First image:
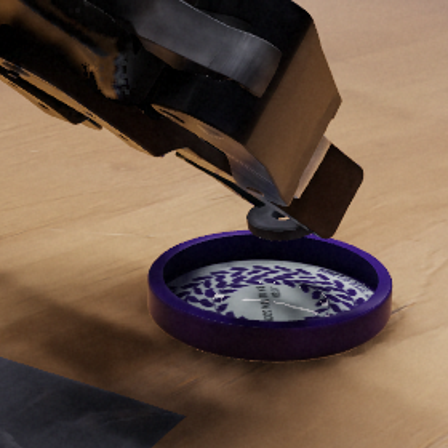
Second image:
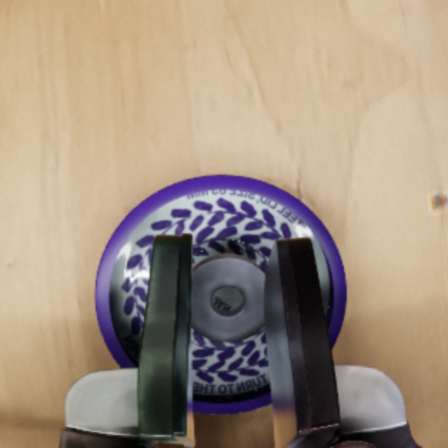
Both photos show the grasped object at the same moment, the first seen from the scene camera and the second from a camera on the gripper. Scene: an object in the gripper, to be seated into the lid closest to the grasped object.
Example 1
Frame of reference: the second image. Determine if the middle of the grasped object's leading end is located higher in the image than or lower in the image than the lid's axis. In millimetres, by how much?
4.6 mm higher
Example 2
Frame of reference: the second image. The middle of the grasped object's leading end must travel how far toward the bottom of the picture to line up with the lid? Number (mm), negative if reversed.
4.6
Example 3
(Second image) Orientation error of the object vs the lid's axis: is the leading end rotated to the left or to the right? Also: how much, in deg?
1.7° right
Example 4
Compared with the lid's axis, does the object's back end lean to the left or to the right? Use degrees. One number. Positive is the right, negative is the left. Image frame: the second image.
-1.7
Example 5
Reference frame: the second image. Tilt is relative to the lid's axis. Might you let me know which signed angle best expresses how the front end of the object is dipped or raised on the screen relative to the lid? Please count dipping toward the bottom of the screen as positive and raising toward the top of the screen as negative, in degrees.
-9.1°
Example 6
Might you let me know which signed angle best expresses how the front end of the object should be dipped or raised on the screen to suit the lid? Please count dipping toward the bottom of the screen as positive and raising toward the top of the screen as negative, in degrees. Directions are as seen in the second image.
+9.1°
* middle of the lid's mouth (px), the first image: x=272, y=275
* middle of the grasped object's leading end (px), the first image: x=285, y=223
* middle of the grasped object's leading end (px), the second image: x=227, y=296
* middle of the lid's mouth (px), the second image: x=223, y=302
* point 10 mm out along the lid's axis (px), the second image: x=227, y=312
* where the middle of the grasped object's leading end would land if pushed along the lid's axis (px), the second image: x=221, y=285
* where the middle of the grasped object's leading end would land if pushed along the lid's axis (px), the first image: x=283, y=270
